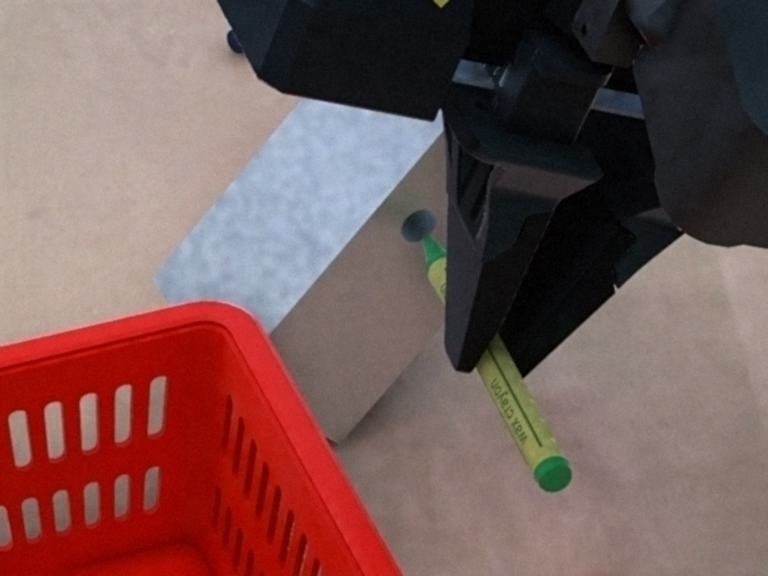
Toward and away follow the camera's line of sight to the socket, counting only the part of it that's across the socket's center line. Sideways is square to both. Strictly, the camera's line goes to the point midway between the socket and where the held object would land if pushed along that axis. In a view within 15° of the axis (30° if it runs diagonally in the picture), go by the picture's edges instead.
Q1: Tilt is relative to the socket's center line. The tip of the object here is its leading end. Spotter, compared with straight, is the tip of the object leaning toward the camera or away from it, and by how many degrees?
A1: Away from the camera, 6°
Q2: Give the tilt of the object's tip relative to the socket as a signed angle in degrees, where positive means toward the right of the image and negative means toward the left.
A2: +6°
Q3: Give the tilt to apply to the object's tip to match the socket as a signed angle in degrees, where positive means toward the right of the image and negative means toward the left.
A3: -6°
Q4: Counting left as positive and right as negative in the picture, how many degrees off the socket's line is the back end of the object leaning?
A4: 6°
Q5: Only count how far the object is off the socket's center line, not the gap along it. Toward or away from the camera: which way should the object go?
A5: Toward the camera
